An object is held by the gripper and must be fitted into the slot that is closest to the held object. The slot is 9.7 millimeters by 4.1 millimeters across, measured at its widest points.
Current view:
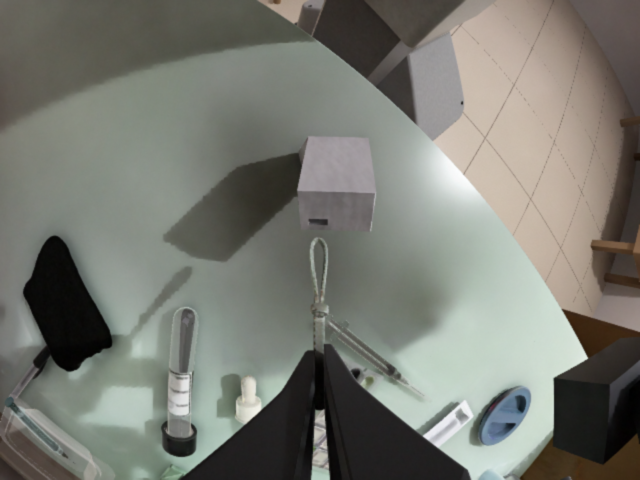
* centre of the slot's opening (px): (318, 222)
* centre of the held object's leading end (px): (318, 239)
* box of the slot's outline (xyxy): [308, 218, 327, 225]
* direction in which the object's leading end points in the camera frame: [-0.01, -0.72, 0.69]
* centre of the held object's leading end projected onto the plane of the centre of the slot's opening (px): (319, 229)
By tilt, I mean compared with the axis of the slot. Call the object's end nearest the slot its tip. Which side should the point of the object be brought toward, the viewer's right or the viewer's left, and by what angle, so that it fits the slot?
The viewer's right, 4°
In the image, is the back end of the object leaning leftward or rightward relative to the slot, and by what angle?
Rightward, 4°
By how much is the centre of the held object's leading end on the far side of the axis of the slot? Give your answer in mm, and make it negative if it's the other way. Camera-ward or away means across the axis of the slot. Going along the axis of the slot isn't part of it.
+5.1
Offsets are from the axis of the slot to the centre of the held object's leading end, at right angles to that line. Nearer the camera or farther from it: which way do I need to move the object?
Nearer the camera.
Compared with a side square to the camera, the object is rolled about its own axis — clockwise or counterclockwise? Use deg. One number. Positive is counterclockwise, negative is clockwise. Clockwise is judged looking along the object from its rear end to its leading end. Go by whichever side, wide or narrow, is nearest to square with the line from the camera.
-11
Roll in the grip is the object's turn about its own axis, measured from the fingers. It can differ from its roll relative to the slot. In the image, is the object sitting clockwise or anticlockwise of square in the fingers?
clockwise
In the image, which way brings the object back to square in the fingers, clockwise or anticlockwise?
anticlockwise
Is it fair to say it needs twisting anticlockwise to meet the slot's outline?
Yes
